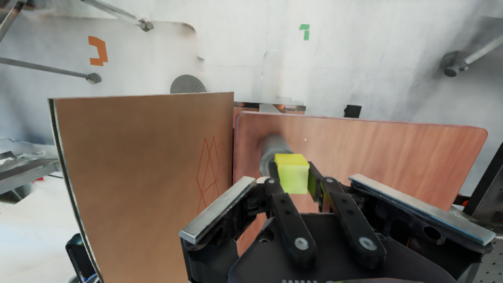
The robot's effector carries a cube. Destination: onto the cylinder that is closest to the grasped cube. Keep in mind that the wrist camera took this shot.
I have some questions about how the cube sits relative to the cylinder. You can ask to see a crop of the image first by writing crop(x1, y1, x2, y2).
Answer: crop(240, 120, 340, 220)
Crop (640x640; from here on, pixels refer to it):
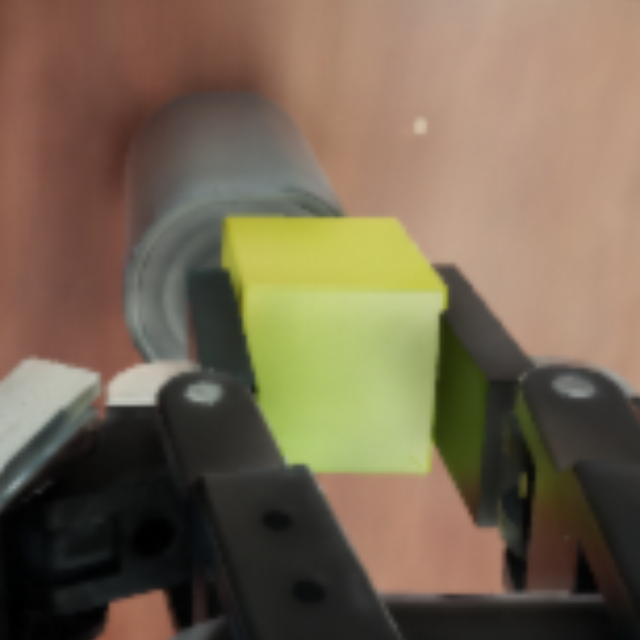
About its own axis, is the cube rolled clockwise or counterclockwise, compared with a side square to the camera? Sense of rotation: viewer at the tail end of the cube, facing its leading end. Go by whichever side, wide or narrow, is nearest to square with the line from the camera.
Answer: Clockwise
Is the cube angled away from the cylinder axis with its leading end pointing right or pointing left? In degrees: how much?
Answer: Left, 1°
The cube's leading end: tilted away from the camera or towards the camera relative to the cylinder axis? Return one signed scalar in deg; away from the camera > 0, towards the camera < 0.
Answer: 2
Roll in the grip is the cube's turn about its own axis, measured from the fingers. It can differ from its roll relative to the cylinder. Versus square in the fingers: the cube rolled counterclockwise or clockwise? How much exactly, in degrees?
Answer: Clockwise, 2°
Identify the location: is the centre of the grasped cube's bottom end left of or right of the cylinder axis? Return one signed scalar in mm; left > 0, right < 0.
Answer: -9
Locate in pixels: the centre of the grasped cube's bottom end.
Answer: (304, 299)
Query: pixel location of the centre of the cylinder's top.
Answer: (247, 297)
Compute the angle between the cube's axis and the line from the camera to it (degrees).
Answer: 26°
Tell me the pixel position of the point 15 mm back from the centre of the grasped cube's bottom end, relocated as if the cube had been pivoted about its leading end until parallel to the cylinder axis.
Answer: (320, 342)
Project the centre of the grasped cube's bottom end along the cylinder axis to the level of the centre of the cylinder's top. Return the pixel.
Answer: (303, 295)
